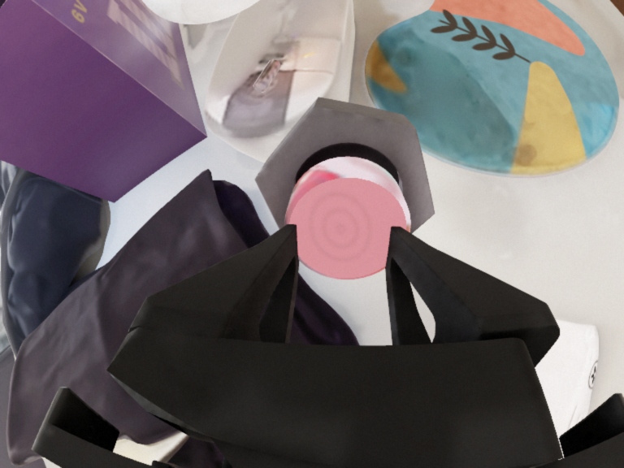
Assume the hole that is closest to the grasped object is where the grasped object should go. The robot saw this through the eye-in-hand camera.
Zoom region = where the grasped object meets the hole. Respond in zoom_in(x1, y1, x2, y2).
zoom_in(200, 30, 430, 260)
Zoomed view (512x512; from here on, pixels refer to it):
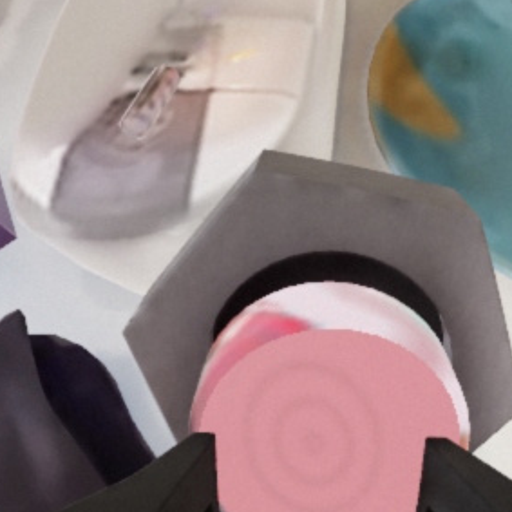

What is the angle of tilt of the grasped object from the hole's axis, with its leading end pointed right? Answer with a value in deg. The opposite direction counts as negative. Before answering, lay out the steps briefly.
Leading end at [326, 399]
10 mm back along its center line: [328, 426]
If it were straight, that would be at [327, 426]
The difference has a component of 0.9 px right
At about 5.77 px/mm, that's 0.9 / 5.77 = 0.2 mm
Its back end leans asin(0.2 / 10) = 1° that way, so its leading end points left
So: -1

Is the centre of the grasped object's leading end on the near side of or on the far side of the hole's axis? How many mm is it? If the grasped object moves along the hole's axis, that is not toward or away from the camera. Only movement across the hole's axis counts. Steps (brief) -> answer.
Leading end at [326, 399], hole at [329, 370]
Gap along the axis ≈ 7.3 mm
Pushed straight in, it lands at [326, 381]
Its miss has a component of 11.0 px to the far side
Scale that way ≈ 4.62 px/mm
Offset = 11.0 / 4.62 = 2.4 mm
So: Far side, 2.4 mm

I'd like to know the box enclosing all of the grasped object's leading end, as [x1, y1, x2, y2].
[202, 279, 450, 500]

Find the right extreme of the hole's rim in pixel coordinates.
[452, 367]

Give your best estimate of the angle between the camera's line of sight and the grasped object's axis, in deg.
28 degrees

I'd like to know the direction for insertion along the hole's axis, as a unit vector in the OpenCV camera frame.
[0.08, -0.54, 0.84]

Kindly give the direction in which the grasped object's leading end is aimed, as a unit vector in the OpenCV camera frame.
[0.07, -0.54, 0.84]

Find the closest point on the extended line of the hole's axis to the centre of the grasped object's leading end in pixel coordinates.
[329, 387]
